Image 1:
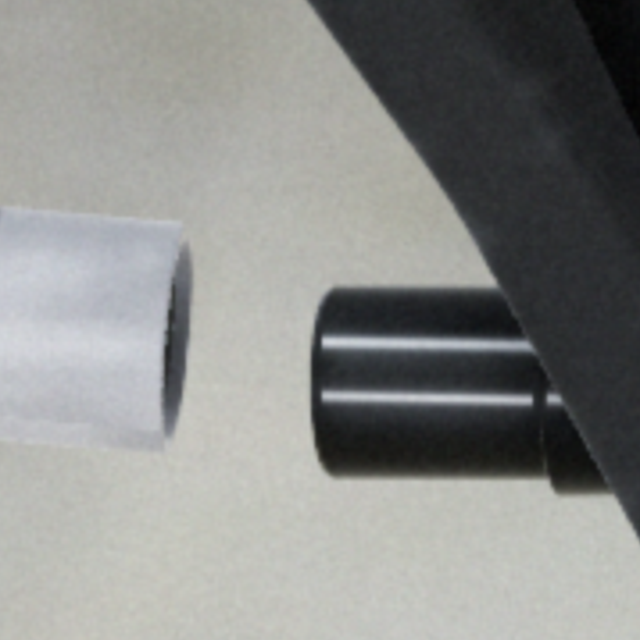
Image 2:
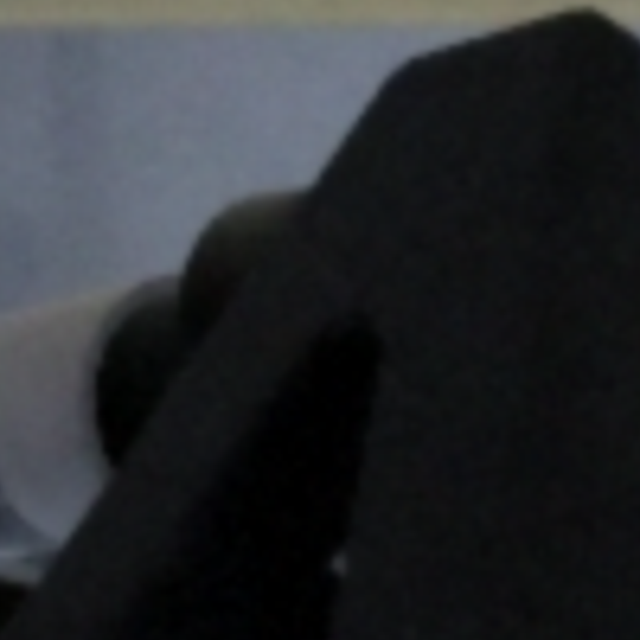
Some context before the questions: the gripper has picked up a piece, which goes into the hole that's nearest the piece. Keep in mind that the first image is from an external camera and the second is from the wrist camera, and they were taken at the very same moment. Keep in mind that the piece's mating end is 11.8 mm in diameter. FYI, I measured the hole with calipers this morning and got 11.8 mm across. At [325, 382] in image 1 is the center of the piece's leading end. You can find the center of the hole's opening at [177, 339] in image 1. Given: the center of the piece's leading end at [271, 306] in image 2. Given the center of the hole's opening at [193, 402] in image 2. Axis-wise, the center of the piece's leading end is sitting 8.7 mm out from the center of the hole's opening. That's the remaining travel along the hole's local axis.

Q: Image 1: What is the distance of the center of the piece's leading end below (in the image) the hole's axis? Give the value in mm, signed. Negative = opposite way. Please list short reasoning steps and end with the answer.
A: Leading end at [325, 382], hole at [177, 339]
Gap along the axis ≈ 8.7 mm
Pushed straight in, it lands at [181, 369]
Its miss has a component of 29.6 px toward the bottom of the picture
Scale that way ≈ 16.52 px/mm
Offset = 29.6 / 16.52 = 1.8 mm
=> 1.8

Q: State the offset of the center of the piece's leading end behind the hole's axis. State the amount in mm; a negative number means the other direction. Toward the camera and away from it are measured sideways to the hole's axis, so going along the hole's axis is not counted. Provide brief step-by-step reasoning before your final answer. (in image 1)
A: Image 1: leading end at [325, 382], hole at [177, 339]
Image 2: leading end at [271, 306], hole at [193, 402]
Let g be the gap along the axis, d the offset away from image 1's camera, and s the offset downward in image 1
s ≈ 1.8 mm
In image 1 it looks 9.1 mm out along the axis: 0.99 g + 0.11 d = 9.1
In image 2 it looks -4.2 mm across the axis (down is positive): -0.92 d - 0.38 s = -4.2
Solving: g = 8.8 mm, d = 3.8 mm
=> 3.8

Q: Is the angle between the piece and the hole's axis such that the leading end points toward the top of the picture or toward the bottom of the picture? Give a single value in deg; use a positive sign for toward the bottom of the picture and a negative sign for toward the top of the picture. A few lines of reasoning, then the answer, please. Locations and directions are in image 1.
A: Leading end at [325, 382]
10 mm back along its center line: [489, 382]
If it were straight, that would be at [490, 397]
The difference has a component of 14.6 px toward the top of the picture
At about 16.55 px/mm, that's 14.6 / 16.55 = 0.9 mm
Its rear end leans asin(0.9 / 10) = 5° that way, so its leading end points toward the bottom of the picture
=> 5

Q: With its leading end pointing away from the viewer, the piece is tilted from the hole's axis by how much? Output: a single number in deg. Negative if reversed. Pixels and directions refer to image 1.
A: 4
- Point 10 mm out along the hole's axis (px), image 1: [342, 354]
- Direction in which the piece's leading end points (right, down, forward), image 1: [-0.97, 0.00, 0.24]
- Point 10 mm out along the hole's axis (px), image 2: [293, 385]
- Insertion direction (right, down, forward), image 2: [-0.58, 0.29, 0.76]
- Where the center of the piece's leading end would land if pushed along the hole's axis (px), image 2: [185, 325]
